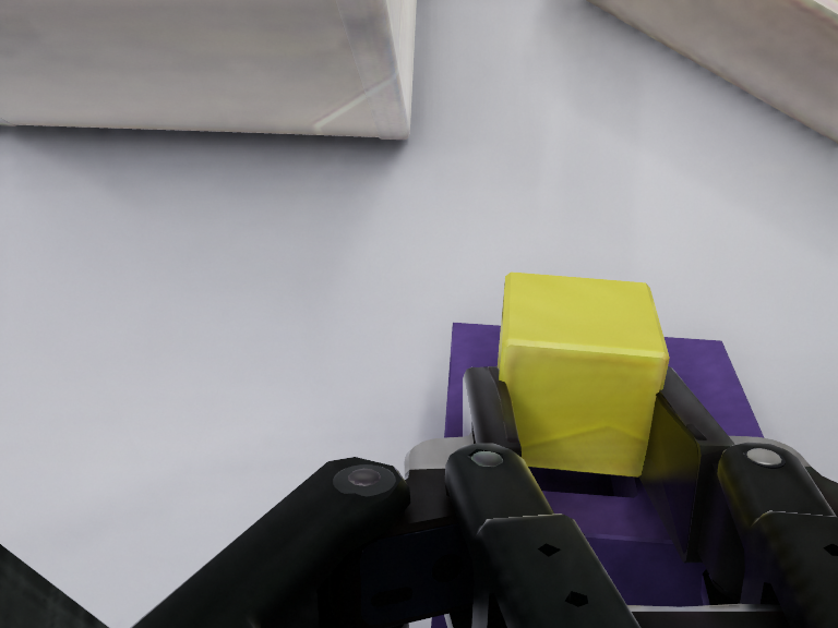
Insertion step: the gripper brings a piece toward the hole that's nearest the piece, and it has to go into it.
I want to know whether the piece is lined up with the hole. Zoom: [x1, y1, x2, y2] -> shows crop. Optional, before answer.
[420, 200, 780, 560]
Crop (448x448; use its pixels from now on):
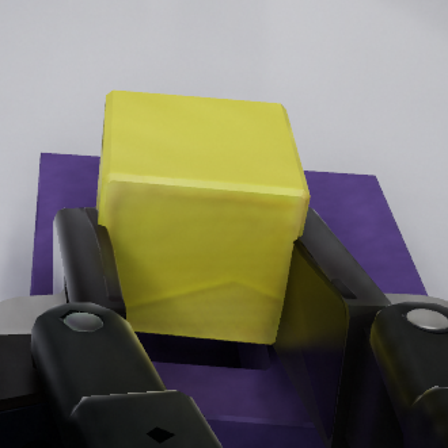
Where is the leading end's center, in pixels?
[179, 285]
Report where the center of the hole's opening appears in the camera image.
[167, 304]
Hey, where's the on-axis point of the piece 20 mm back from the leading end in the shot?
[194, 188]
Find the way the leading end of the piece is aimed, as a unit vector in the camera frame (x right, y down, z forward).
[-0.03, 0.86, 0.51]
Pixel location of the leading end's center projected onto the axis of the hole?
[170, 283]
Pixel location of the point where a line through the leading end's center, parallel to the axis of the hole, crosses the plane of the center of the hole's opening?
[175, 306]
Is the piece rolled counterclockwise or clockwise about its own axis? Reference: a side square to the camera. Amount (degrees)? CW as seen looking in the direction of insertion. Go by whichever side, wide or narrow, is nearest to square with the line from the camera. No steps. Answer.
8° counterclockwise
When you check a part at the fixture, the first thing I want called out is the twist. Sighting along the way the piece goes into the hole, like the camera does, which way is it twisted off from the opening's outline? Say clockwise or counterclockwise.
clockwise
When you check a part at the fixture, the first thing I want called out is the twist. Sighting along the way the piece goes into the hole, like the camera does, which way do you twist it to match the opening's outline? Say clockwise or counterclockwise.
counterclockwise
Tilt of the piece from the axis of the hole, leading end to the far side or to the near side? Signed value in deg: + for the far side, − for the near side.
-1
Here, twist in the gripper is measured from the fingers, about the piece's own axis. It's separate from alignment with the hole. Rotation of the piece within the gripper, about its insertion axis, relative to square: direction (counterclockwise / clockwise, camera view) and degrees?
clockwise, 7°
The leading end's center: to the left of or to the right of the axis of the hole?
right
